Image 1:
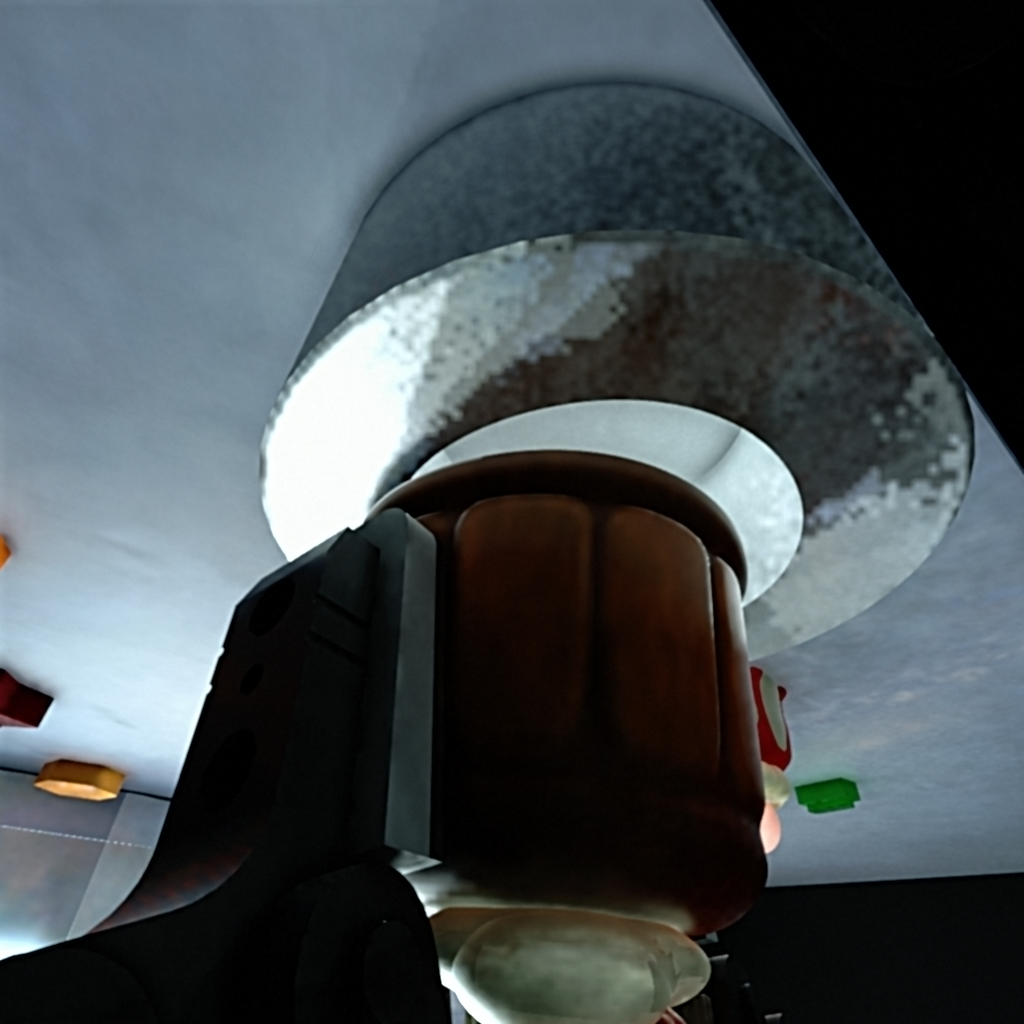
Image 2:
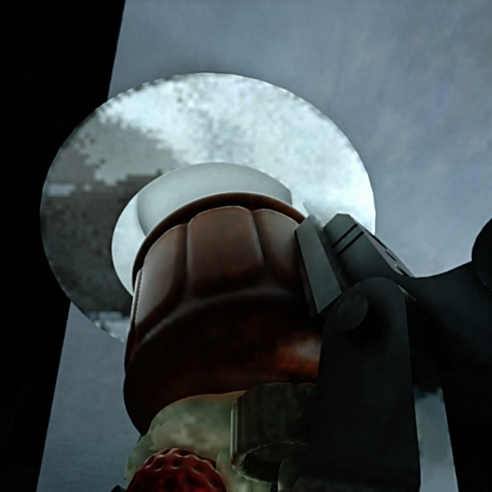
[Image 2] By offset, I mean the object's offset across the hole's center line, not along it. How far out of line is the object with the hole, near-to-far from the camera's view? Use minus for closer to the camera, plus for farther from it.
+6.0 mm
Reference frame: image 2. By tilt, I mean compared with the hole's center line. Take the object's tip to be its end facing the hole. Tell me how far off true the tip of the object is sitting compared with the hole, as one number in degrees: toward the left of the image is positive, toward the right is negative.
2°
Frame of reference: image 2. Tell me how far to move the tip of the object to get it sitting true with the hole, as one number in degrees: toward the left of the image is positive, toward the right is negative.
-2°
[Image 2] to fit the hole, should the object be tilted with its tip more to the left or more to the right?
right
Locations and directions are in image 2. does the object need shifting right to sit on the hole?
no
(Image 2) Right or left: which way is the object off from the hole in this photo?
It's off to the right.
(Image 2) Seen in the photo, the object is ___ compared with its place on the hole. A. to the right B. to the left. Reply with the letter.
A
